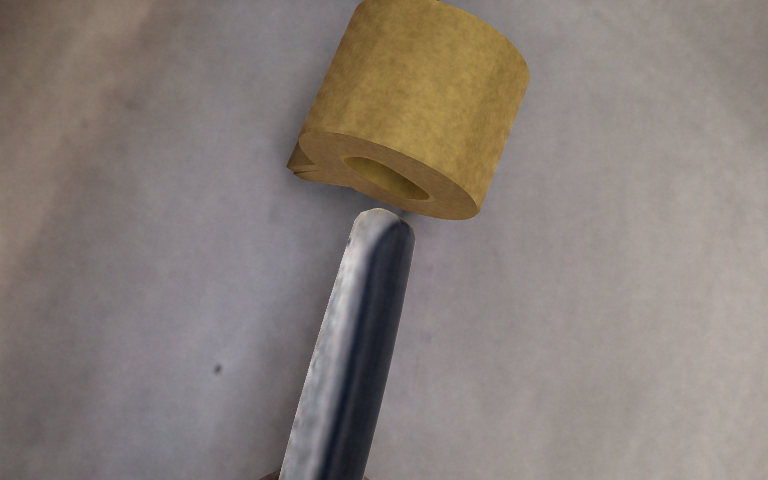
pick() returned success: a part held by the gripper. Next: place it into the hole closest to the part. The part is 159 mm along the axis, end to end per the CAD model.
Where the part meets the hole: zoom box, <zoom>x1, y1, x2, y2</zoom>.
<zoom>170, 20, 630, 480</zoom>
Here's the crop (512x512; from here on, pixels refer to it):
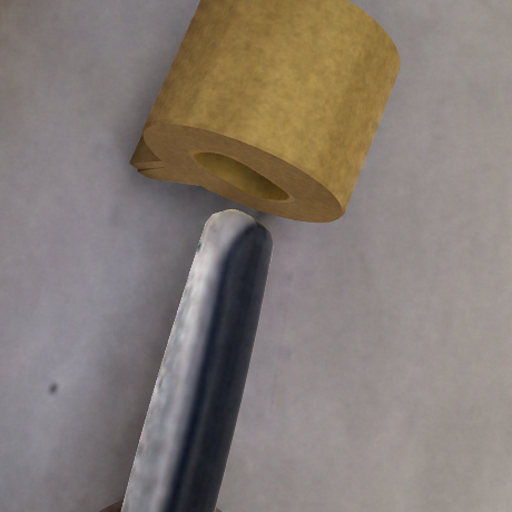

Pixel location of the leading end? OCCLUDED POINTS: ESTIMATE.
(244, 216)

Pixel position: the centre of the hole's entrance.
(241, 177)

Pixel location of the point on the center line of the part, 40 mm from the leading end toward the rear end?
(182, 452)

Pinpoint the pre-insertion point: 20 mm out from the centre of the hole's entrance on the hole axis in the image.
(197, 284)

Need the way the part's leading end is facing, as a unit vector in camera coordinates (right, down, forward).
[0.24, -0.91, 0.33]

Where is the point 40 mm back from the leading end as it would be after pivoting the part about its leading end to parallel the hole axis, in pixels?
(152, 442)

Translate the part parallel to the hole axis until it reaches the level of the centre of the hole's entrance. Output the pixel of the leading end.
(258, 183)

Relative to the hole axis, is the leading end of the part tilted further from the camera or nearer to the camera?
Further

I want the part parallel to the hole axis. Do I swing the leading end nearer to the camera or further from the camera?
Nearer

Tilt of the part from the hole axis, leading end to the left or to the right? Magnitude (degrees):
Left, 7°
